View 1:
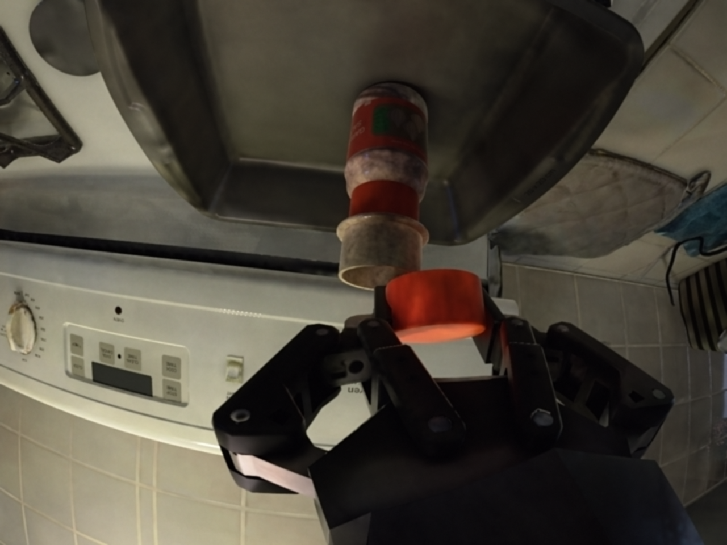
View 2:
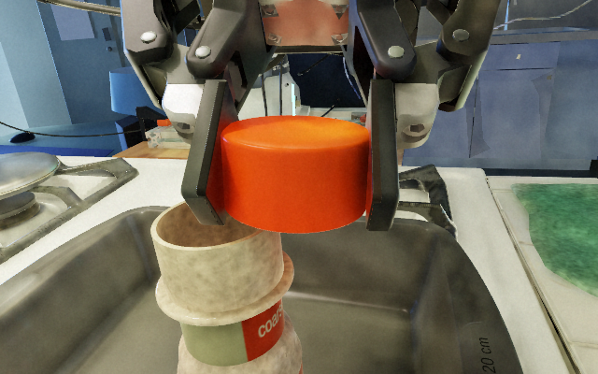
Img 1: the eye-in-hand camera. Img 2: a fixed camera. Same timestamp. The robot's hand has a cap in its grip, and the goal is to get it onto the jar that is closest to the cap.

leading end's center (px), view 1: (433, 286)
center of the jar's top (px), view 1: (379, 279)
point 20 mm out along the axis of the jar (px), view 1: (376, 322)
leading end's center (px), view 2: (295, 201)
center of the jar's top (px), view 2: (215, 215)
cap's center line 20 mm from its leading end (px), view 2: (296, 137)
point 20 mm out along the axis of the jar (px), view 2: (205, 154)
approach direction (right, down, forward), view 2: [0.07, 0.92, 0.38]
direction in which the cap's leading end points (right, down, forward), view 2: [-0.02, 0.93, 0.36]
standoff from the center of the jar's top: 2.6 mm
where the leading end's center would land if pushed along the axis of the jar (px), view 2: (295, 208)
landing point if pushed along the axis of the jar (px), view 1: (433, 280)

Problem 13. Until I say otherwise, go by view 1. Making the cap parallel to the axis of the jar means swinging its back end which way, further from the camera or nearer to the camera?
further

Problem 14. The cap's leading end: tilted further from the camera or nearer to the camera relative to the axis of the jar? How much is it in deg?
further, 2°

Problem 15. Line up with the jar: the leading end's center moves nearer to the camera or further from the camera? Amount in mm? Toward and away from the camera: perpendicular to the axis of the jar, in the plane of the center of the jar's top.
further, 1.7 mm

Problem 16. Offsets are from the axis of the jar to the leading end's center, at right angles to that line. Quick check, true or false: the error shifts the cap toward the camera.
True
